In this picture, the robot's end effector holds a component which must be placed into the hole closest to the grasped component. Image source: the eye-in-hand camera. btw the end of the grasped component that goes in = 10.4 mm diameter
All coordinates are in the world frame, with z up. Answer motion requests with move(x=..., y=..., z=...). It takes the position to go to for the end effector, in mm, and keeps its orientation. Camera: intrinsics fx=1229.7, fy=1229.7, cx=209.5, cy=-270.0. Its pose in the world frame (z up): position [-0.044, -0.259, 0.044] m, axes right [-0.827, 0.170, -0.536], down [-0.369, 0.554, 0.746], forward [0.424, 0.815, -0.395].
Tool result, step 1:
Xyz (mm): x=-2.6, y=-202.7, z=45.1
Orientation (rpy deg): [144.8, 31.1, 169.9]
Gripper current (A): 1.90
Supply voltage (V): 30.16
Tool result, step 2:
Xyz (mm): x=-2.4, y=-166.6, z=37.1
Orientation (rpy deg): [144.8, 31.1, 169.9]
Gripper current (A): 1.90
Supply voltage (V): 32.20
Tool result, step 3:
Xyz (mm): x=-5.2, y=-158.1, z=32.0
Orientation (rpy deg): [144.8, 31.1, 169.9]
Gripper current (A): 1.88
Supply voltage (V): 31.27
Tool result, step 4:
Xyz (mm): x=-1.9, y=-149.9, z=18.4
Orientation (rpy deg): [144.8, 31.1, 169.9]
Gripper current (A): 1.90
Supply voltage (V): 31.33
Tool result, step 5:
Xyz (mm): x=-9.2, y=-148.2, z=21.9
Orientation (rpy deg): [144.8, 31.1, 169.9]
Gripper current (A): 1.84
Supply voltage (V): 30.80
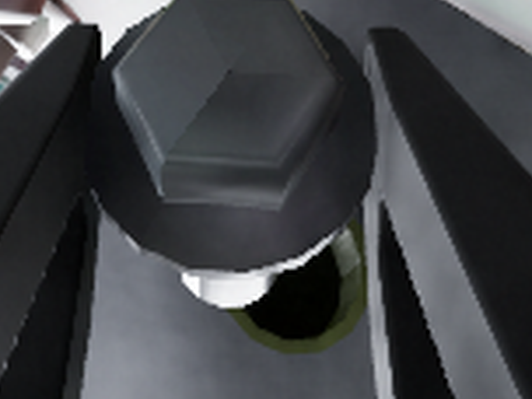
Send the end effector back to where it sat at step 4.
move(x=-1.9, y=-149.9, z=18.4)
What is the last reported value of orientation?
[144.8, 31.1, 169.9]
